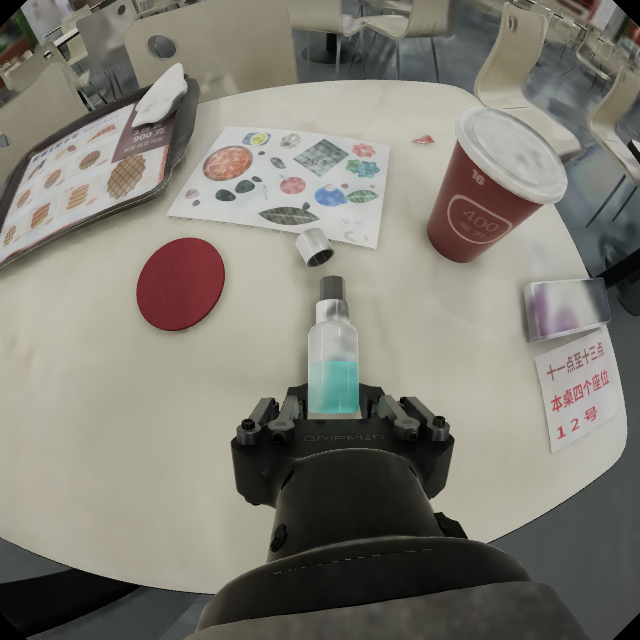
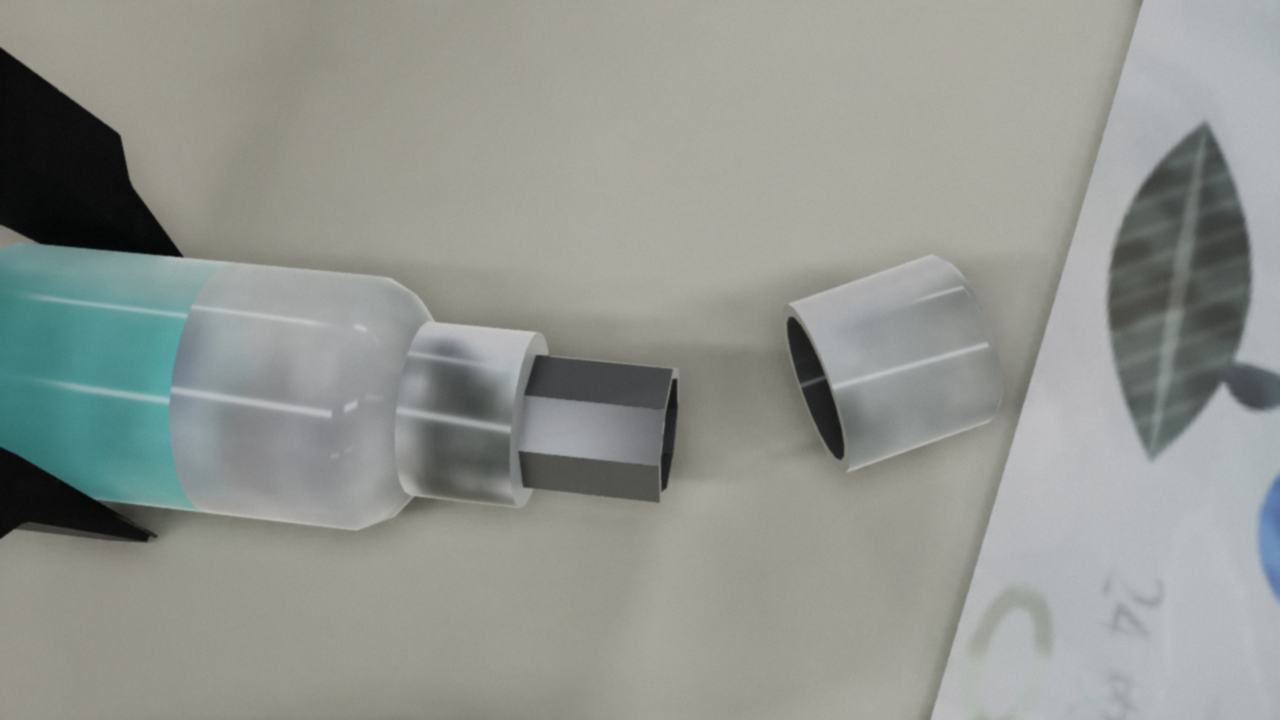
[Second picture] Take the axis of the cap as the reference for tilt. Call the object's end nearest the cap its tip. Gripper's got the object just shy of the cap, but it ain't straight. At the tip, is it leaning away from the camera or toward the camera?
Toward

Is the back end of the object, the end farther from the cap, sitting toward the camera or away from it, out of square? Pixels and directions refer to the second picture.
Away from it

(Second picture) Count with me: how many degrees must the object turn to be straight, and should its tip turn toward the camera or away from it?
10 degrees, away from the camera.

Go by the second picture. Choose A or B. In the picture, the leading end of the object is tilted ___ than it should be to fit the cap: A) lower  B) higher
A

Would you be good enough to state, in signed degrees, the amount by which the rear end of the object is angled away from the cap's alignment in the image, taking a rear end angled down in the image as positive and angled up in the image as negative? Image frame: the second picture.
-25°

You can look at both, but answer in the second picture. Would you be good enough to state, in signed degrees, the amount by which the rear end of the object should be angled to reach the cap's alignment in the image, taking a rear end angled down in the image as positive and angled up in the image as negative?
+25°
